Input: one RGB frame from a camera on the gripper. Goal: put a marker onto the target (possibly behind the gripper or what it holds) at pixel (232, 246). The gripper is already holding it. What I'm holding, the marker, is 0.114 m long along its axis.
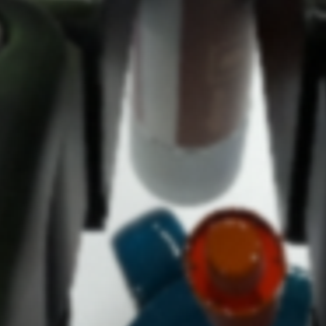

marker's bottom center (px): (186, 151)
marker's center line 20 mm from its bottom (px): (189, 80)
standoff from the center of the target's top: 29.0 mm
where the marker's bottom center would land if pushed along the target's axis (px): (201, 230)
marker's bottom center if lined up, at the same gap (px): (221, 167)

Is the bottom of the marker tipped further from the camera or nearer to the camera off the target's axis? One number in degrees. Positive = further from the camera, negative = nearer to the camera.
1

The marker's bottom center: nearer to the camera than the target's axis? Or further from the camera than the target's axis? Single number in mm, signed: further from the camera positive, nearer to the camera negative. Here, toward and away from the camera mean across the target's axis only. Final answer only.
3.6

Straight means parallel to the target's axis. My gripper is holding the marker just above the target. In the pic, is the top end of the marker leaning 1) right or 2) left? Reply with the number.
1
